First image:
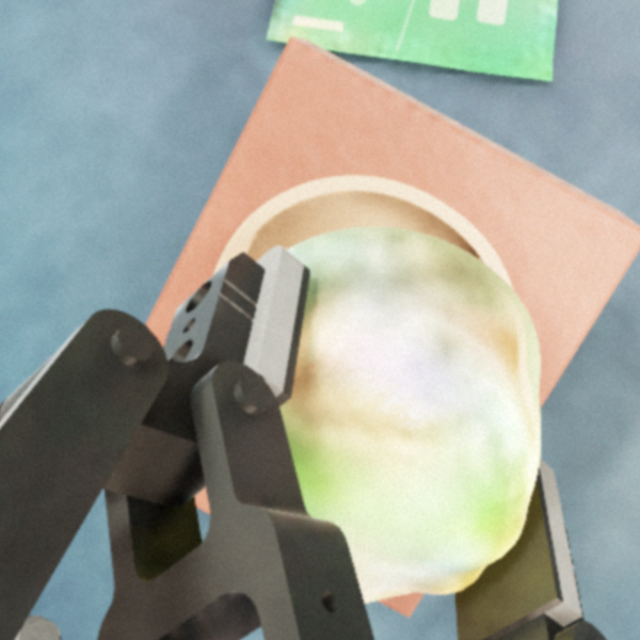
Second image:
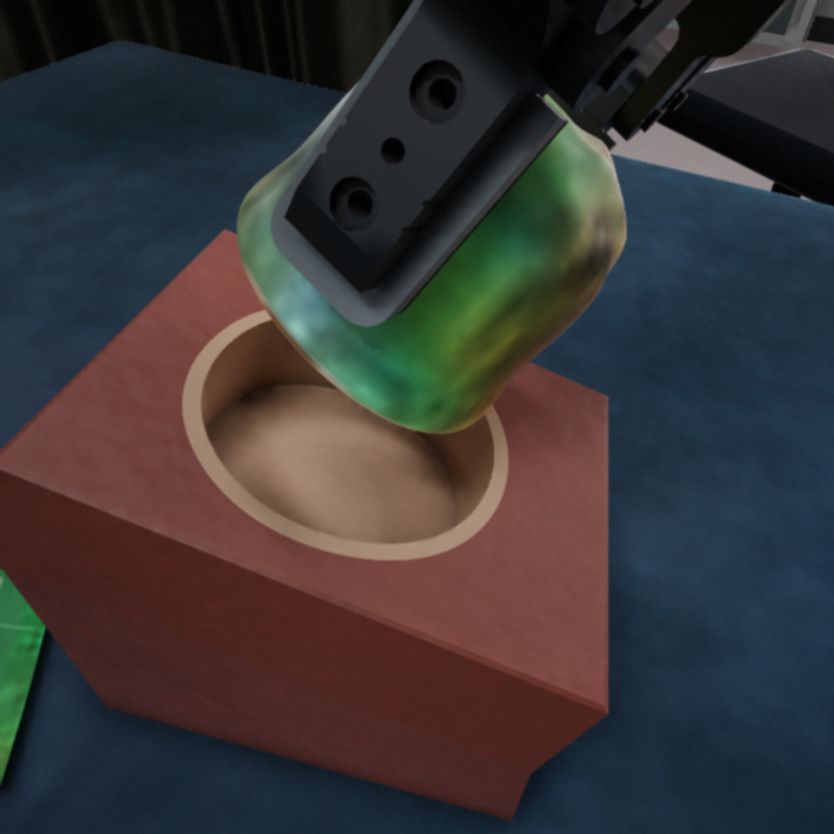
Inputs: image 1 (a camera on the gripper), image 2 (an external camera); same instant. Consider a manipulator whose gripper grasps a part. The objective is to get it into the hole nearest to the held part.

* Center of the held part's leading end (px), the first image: (384, 343)
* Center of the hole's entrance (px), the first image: (359, 328)
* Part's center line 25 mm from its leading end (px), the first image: (374, 431)
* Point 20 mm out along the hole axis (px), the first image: (354, 355)
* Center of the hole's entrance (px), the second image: (357, 413)
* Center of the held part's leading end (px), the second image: (365, 312)
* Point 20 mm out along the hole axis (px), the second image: (385, 343)
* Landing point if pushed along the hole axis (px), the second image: (335, 391)
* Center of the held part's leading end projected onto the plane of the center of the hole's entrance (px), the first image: (386, 313)

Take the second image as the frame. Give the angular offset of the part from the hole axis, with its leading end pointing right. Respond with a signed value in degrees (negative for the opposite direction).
-22

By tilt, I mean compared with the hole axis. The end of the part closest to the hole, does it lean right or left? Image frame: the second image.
It leans left.

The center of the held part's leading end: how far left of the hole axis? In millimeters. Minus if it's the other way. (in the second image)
5.9

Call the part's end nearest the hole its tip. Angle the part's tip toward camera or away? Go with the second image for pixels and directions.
away

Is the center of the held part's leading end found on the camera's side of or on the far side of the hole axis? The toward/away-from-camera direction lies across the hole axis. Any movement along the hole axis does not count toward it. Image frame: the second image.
Far side
